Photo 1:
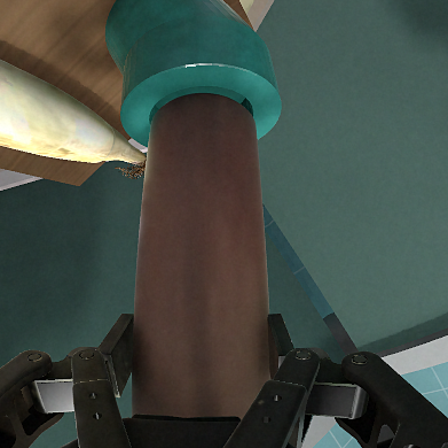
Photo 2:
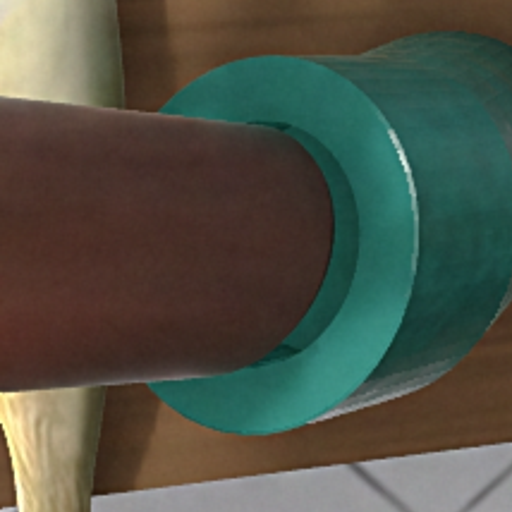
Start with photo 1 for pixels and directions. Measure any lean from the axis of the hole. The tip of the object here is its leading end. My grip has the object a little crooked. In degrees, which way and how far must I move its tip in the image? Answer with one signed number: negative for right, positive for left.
4°
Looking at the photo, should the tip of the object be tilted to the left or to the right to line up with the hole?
To the left.
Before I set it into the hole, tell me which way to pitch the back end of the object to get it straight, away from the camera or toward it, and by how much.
Away from the camera by 7°
